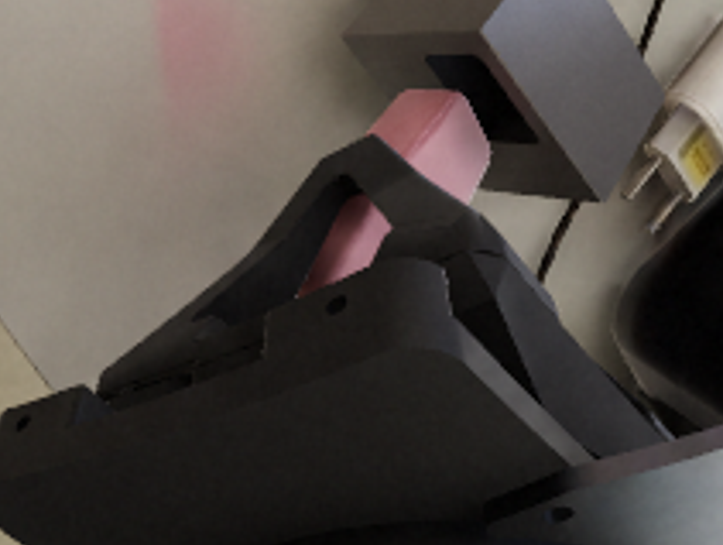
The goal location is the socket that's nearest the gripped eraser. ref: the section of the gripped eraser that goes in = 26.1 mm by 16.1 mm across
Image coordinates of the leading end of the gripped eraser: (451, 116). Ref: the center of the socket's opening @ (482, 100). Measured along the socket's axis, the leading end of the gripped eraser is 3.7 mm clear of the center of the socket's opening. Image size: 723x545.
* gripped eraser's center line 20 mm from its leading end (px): (411, 179)
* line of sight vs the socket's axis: 62°
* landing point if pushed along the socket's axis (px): (460, 105)
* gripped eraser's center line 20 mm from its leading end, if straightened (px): (402, 179)
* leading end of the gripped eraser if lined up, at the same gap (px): (473, 112)
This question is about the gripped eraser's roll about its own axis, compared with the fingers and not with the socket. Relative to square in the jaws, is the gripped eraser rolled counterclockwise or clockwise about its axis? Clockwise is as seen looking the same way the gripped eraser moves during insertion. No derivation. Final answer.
clockwise
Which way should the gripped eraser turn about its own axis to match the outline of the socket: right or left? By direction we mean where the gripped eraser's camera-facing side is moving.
left
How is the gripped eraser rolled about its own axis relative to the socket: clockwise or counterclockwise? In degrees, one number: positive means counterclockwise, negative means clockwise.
-10
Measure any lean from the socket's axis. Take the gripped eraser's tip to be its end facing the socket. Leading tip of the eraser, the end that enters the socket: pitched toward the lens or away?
Away
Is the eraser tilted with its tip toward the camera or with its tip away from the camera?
It's tilted 7° with its tip away from the camera.
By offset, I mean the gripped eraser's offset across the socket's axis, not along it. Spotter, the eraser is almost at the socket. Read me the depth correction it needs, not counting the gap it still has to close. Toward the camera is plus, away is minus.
+8.0 mm
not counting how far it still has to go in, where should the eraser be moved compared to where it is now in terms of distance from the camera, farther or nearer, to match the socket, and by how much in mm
nearer, 8.0 mm
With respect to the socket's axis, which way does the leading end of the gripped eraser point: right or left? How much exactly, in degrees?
4° left
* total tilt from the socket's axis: 9°
